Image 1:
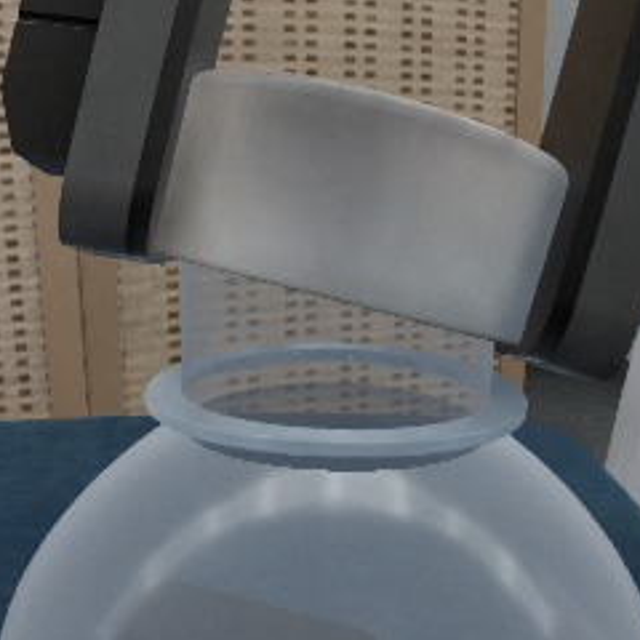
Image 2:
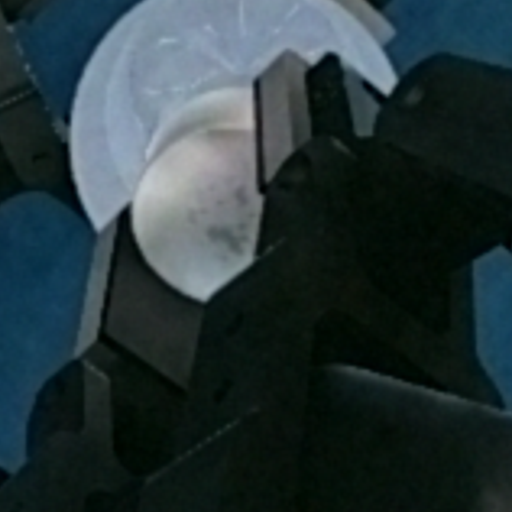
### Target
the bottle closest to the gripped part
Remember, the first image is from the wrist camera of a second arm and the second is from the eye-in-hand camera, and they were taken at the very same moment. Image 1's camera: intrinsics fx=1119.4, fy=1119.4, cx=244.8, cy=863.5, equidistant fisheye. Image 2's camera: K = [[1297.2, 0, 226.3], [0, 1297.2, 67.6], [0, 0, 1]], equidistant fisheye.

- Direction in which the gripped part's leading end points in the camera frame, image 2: [0.08, -0.36, 0.93]
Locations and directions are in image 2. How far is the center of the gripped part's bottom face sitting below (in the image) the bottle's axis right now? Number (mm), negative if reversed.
0.0
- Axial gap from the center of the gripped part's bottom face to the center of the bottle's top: 7.8 mm
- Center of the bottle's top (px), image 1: [336, 383]
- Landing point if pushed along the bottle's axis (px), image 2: [240, 167]
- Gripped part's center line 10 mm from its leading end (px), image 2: [235, 206]
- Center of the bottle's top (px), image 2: [239, 167]
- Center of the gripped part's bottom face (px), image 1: [335, 291]
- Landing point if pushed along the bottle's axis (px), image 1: [334, 382]
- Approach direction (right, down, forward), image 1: [0.01, 0.77, 0.64]
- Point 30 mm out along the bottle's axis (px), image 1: [339, 19]
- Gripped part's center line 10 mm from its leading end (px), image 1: [367, 174]
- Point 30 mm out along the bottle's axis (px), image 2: [239, 206]
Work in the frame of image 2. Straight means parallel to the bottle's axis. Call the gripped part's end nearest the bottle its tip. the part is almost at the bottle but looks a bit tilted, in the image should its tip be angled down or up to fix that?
its tip should be angled down.
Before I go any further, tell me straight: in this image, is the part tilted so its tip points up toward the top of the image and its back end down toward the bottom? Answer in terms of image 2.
Yes
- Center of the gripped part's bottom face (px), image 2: [240, 176]
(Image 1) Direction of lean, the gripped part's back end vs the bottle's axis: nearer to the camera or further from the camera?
Further
